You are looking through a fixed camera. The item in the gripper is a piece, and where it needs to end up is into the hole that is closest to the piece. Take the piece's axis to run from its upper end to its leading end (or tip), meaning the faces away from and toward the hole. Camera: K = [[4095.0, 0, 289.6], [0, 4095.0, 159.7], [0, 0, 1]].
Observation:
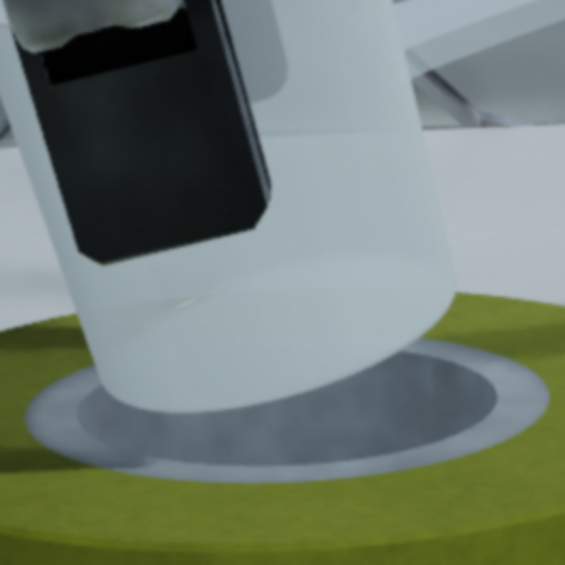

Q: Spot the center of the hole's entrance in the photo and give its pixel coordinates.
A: (286, 402)
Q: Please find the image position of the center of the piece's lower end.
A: (280, 334)
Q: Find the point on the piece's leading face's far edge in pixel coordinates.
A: (274, 273)
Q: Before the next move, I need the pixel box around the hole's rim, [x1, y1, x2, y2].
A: [76, 345, 496, 466]
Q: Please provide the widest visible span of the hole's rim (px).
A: 420 px
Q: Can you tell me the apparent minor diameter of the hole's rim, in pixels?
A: 119 px
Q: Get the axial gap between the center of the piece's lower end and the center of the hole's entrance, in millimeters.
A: 8 mm
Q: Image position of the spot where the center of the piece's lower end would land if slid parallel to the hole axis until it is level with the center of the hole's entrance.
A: (283, 400)
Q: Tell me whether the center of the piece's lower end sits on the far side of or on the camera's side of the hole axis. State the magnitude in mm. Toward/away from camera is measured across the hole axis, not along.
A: Far side, 1 mm
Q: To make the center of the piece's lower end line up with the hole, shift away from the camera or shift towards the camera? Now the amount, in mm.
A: Towards, 1 mm
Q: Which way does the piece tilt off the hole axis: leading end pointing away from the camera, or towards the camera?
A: Away
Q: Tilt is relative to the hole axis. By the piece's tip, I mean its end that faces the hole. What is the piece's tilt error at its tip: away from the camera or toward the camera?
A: The tip is off by 5° away from the camera.
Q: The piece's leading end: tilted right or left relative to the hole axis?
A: Right
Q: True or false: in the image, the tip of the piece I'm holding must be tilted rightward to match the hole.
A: False
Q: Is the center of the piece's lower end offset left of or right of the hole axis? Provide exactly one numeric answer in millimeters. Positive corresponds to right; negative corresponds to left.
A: 0
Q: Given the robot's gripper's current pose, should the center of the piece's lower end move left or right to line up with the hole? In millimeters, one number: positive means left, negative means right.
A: 0
